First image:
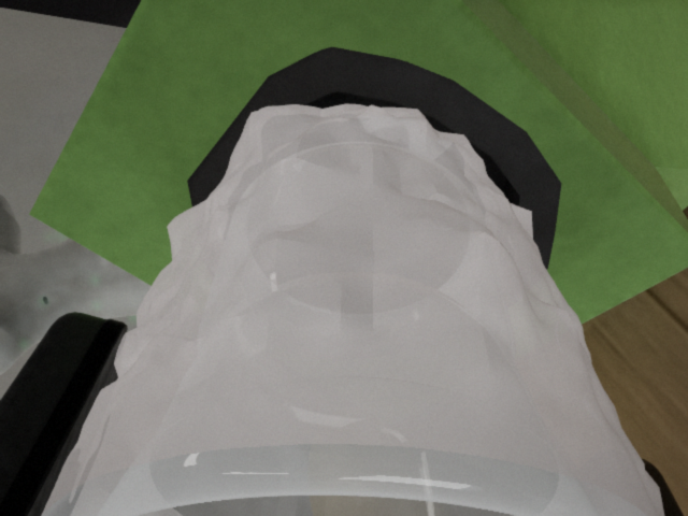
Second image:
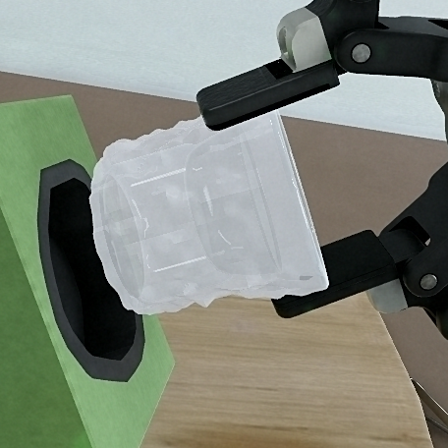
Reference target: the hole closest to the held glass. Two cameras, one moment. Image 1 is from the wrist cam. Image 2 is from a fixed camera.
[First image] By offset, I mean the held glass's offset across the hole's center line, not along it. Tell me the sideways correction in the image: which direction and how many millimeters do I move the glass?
Right, 3.0 mm
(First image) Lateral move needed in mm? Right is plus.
3.0 mm
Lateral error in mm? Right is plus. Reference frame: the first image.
-3.0 mm
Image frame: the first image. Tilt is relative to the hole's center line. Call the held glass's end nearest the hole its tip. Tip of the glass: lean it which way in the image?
Right
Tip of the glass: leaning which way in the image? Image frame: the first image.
Left
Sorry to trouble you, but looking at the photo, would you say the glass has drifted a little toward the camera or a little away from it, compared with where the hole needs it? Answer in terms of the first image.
toward
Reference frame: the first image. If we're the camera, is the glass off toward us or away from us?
toward us
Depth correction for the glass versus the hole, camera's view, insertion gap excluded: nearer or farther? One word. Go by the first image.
farther
